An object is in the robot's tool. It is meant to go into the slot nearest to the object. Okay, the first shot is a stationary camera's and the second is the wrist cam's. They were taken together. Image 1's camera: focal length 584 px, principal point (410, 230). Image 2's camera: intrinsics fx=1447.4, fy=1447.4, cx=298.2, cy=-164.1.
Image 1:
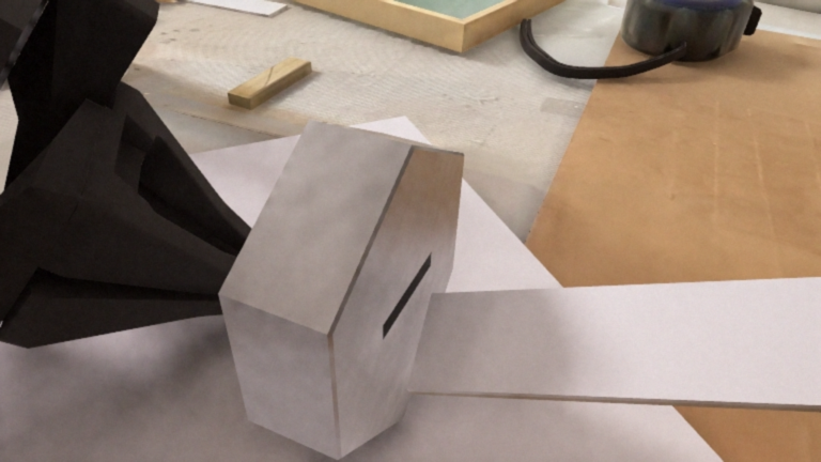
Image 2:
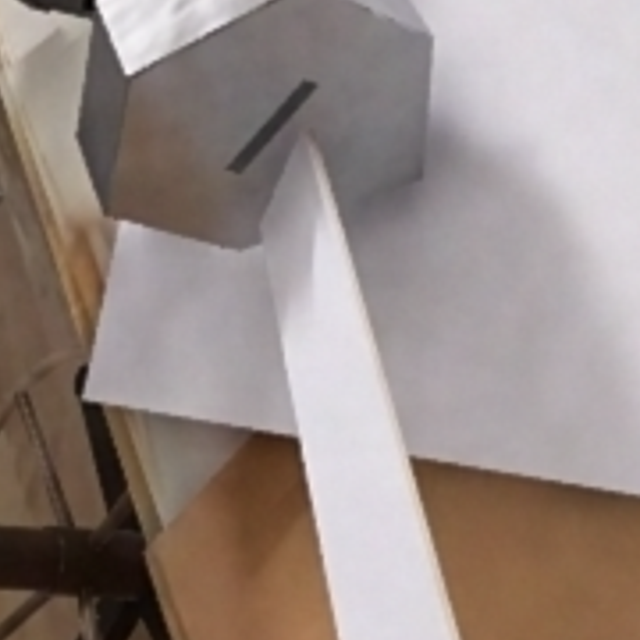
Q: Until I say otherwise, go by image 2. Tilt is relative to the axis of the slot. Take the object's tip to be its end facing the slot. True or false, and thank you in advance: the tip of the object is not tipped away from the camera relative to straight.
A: False
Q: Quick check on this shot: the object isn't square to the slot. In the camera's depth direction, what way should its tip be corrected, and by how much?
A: Toward the camera, 21°
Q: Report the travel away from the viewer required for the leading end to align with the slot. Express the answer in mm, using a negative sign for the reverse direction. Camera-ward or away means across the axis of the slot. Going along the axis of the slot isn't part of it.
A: -8.7
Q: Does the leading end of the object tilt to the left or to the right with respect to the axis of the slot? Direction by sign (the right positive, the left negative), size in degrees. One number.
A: 7
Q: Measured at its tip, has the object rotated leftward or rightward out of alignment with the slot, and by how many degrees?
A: Rightward, 7°
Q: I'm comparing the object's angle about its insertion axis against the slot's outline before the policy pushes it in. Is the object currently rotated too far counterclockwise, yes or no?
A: Yes.
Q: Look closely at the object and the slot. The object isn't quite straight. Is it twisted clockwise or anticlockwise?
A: anticlockwise
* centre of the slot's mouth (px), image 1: (408, 293)
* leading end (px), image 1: (421, 341)
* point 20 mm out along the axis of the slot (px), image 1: (495, 322)
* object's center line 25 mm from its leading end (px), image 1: (535, 341)
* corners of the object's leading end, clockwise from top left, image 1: (431, 293), (435, 299), (411, 394), (406, 388)
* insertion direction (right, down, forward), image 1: [-0.91, -0.27, 0.30]
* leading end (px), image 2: (286, 178)
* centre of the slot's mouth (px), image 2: (271, 127)
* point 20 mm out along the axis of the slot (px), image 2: (309, 202)
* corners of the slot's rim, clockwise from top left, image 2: (304, 78), (319, 84), (240, 174), (224, 169)
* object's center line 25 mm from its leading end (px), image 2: (303, 252)
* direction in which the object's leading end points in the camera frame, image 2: [-0.14, -0.32, 0.94]
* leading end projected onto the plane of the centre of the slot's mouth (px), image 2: (275, 156)
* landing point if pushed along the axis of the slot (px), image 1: (396, 332)
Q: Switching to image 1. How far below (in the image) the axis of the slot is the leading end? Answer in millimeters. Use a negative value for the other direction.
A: 8.9
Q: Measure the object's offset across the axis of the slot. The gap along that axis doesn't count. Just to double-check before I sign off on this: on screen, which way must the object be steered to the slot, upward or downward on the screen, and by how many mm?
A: Upward, 8.9 mm
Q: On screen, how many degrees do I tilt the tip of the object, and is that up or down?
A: 18°, up
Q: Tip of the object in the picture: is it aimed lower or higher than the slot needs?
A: lower
